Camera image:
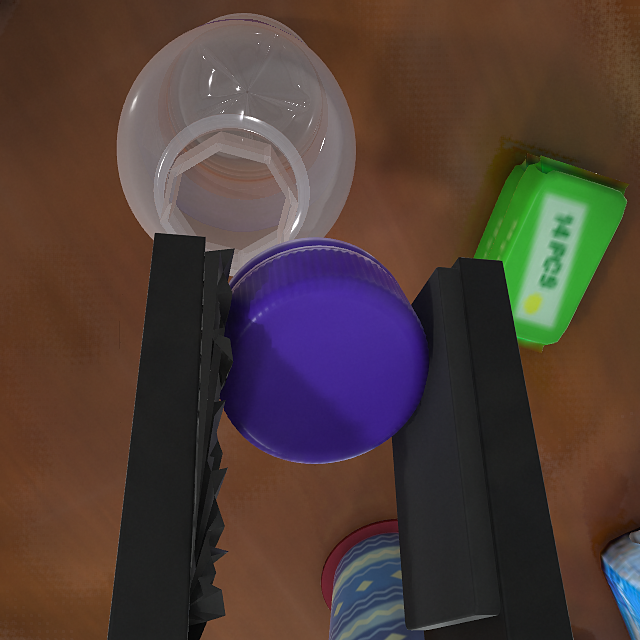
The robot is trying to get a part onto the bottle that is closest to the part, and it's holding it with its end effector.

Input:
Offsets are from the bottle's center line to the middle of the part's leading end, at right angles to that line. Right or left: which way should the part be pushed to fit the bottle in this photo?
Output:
It should be pushed to the left.
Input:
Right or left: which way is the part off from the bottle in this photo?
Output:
It's off to the right.
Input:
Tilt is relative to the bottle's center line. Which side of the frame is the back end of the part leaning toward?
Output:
Right
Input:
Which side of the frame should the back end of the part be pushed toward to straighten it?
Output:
Left
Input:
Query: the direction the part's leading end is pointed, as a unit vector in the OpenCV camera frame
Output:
[-0.15, -0.45, 0.88]
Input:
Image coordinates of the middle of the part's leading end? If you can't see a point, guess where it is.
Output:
(310, 326)
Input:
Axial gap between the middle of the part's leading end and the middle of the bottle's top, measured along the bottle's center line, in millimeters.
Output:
Can't tell exactly when looking along the axis: probably 22 to 36 mm. A side view would settle it.
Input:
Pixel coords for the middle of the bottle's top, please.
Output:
(228, 213)
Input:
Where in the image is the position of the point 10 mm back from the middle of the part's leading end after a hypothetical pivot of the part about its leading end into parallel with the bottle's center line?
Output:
(314, 353)
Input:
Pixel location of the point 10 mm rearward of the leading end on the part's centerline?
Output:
(320, 357)
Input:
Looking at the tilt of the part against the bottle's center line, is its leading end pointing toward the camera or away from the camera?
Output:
toward
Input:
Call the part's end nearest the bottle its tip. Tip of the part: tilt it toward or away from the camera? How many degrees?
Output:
Away, 4.4°
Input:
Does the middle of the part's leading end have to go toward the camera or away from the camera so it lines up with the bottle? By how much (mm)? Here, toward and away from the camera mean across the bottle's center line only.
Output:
12.1 mm toward
